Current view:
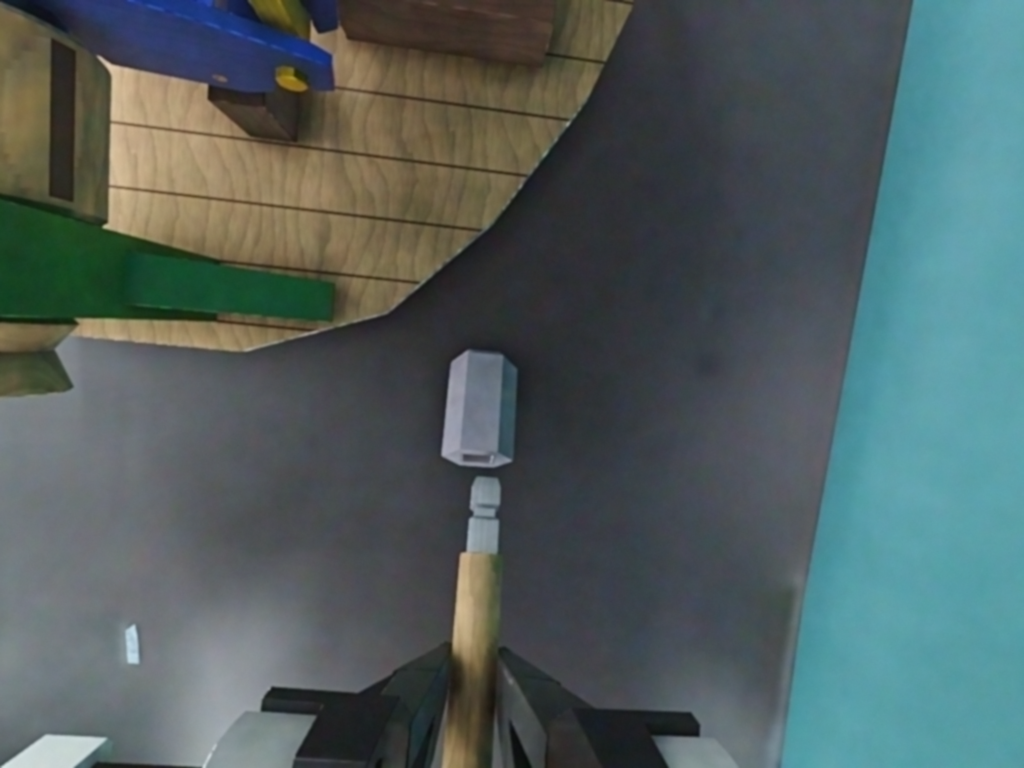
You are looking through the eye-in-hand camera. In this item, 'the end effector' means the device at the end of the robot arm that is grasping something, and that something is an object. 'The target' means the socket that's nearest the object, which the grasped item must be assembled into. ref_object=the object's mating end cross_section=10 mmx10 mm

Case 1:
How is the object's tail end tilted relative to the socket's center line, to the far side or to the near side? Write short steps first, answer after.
If it were straight, the object would be seen about 77° from end-on
It's seen about 75° from end-on
Its tail end leans 77 - 75 = 2° to the near side, so its leading end points to the far side
So: near side

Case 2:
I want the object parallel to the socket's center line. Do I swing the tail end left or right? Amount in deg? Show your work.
Leading end at (486, 479)
50 mm back along its center line: (476, 634)
If it were straight, that would be at (476, 634)
The difference has a component of 0.7 px left
At about 3.14 px/mm, that's 0.7 / 3.14 = 0.2 mm
Its tail end leans asin(0.2 / 50) = 0° that way
So: 0°

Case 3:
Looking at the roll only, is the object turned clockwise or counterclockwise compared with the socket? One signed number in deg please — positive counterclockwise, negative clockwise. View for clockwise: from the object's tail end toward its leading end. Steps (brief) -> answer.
Across its leading end, its midline runs from (474, 479) to (498, 480)
Matched to the socket, that would run from (474, 479) to (498, 480)
So it's rolled about 0°
So: 0

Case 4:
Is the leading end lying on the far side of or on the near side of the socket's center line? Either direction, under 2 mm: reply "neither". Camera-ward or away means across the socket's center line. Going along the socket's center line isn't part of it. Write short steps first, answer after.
Leading end at (486, 479), socket at (477, 458)
Gap along the axis ≈ 10.0 mm
Pushed straight in, it lands at (488, 452)
Its miss has a component of 6.6 px to the near side
Scale that way ≈ 0.7 px/mm
Offset = 6.6 / 0.7 = 9.4 mm
So: near side

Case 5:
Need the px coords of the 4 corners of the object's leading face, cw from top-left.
(475, 475), (499, 477), (497, 483), (474, 482)

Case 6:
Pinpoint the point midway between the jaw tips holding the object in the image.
(472, 677)

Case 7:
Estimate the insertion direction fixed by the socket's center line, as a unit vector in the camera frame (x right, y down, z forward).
[0.04, -0.92, 0.40]

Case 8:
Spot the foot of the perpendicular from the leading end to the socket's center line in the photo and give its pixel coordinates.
(475, 484)
